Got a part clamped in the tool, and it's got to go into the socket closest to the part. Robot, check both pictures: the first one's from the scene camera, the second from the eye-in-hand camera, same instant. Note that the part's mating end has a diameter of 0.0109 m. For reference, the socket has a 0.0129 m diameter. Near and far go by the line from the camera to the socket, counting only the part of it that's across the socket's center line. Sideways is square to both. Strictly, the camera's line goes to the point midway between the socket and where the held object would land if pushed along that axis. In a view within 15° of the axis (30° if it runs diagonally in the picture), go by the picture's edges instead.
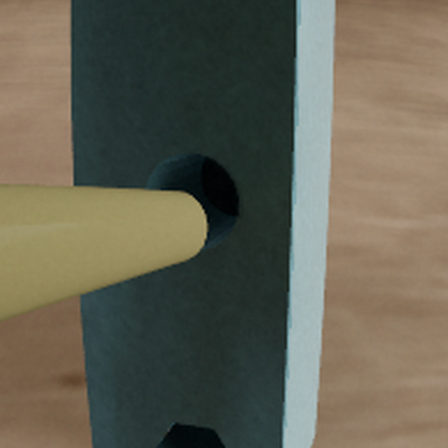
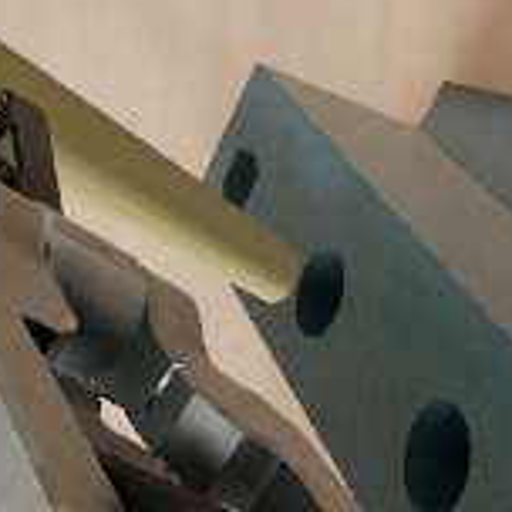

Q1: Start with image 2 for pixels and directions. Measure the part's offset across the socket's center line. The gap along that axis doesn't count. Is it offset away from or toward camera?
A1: Away

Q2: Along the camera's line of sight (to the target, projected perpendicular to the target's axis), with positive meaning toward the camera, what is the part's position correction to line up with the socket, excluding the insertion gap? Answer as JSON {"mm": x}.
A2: {"mm": 2}

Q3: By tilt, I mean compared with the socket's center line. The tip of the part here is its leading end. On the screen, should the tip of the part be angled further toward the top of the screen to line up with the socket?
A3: Yes

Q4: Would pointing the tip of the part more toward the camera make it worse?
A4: No
